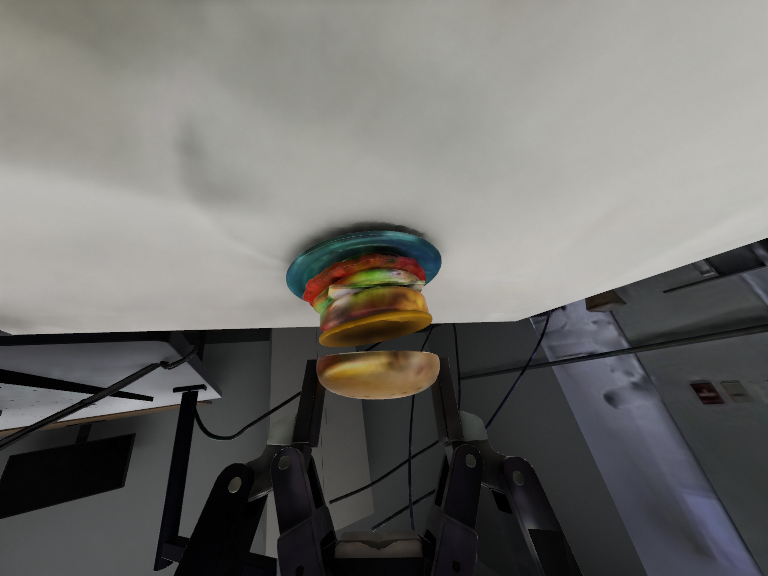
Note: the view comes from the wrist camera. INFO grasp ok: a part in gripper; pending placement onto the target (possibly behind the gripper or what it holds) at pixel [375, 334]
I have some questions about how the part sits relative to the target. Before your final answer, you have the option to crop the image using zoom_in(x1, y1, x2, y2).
zoom_in(280, 250, 510, 480)
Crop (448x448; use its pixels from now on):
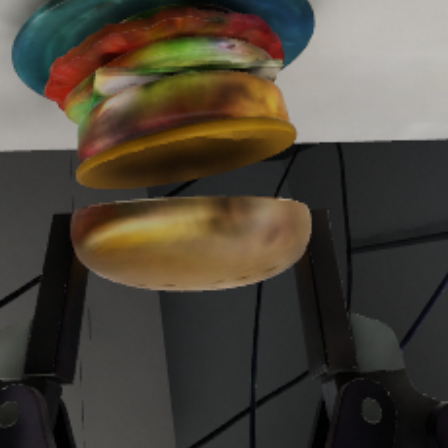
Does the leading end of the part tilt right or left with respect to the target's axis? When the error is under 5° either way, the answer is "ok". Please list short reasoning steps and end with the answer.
Leading end at [192, 208]
20 mm back along its center line: [193, 282]
If it were straight, that would be at [203, 281]
The difference has a component of 9.8 px left
At about 3.6 px/mm, that's 9.8 / 3.6 = 2.7 mm
Its back end leans asin(2.7 / 20) = 8° that way, so its leading end points right
=> Right
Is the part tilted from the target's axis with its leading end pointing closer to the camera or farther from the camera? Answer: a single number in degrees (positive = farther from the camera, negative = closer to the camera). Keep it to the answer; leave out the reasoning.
-2
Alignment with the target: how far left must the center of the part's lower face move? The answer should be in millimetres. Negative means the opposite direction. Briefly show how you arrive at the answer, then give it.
Leading end at [192, 208], target at [186, 165]
Gap along the axis ≈ 13.8 mm
Pushed straight on, it lands at [185, 162]
Its miss has a component of 0.2 px left
Scale that way ≈ 3.22 px/mm
Offset = 0.2 / 3.22 = 0.1 mm
=> -0.1
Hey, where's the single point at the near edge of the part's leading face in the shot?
[189, 194]
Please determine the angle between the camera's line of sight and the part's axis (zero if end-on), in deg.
85°
